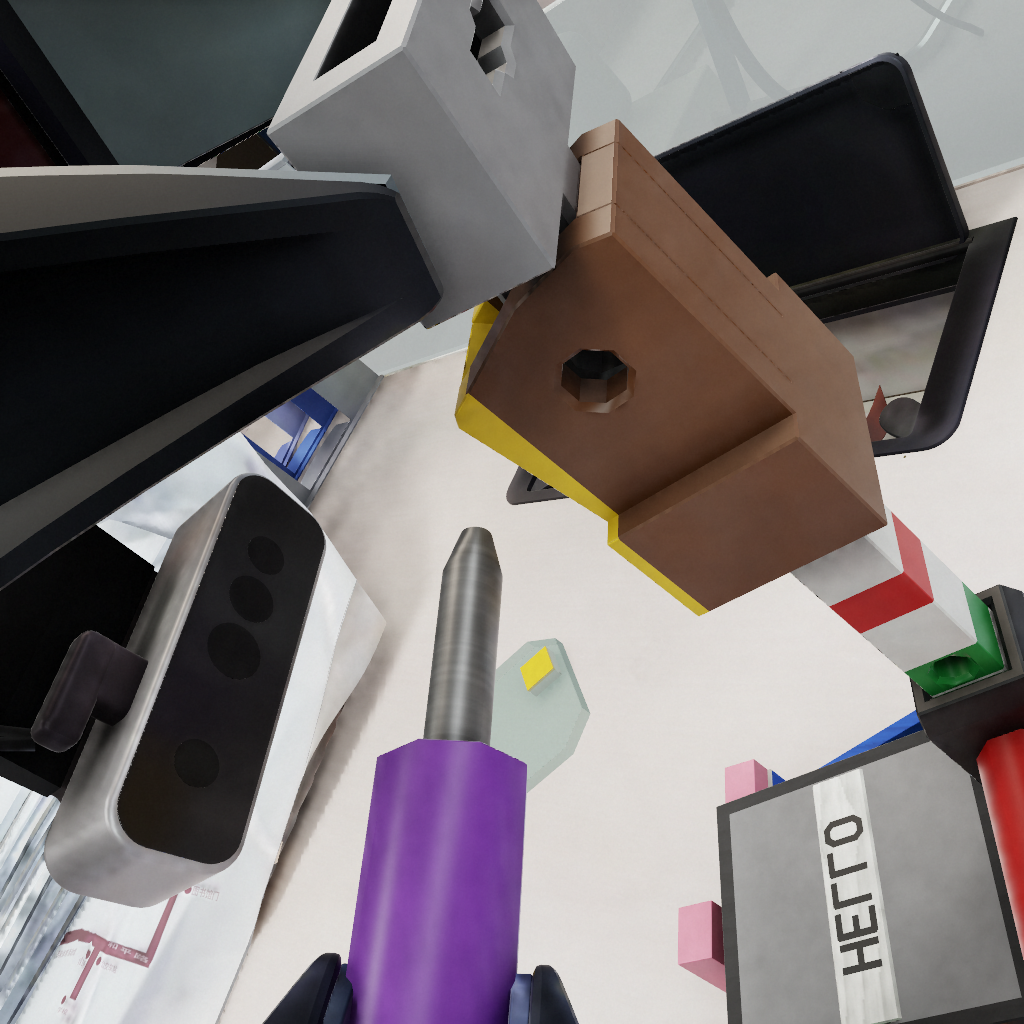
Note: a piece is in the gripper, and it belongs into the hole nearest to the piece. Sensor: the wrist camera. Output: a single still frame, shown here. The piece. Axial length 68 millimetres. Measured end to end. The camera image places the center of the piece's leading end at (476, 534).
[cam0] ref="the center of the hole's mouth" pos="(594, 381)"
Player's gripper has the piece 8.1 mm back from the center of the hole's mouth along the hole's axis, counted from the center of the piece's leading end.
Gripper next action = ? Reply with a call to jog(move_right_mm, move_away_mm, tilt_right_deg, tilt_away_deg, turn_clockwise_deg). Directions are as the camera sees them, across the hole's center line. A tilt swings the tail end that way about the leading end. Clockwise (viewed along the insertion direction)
jog(11.7, -18.3, -2, -6, 0)
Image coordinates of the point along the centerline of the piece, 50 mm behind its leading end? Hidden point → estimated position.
(433, 976)
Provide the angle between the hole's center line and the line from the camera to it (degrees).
39°
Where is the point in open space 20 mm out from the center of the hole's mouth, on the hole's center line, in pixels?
(587, 510)
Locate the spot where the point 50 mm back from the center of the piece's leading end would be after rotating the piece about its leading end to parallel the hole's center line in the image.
(415, 955)
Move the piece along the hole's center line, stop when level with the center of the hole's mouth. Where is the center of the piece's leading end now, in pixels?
(483, 486)
